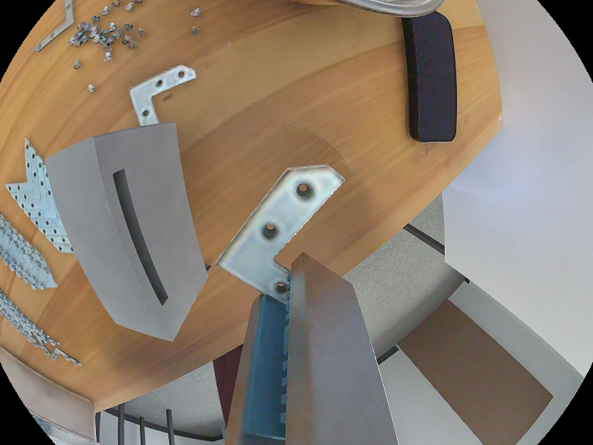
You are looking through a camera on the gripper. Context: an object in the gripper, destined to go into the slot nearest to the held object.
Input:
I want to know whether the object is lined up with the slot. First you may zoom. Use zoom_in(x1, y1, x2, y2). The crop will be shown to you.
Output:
zoom_in(50, 10, 420, 380)
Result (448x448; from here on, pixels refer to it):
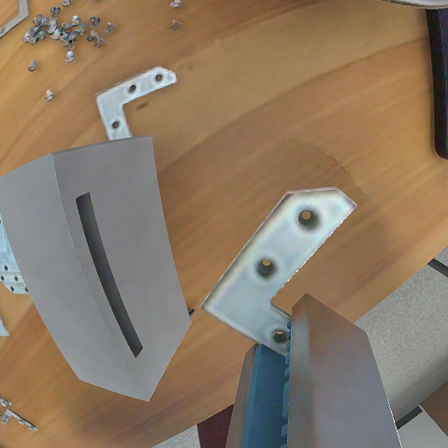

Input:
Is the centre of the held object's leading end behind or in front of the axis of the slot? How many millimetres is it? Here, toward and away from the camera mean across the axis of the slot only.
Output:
7 mm behind

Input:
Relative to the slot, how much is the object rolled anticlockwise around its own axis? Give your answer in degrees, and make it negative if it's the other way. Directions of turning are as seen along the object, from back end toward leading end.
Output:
-0.7

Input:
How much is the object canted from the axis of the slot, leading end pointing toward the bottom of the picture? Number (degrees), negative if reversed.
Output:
5.2
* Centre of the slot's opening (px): (109, 285)
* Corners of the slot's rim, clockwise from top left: (75, 198), (89, 191), (143, 347), (135, 359)
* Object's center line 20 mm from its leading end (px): (273, 302)
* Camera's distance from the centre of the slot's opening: 8.4 cm
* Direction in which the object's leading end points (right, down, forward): [-0.99, 0.09, 0.07]

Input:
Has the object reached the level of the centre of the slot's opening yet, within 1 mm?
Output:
No
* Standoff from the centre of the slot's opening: 27 mm
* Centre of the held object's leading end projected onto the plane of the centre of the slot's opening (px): (124, 299)
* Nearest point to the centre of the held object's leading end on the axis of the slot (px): (188, 290)
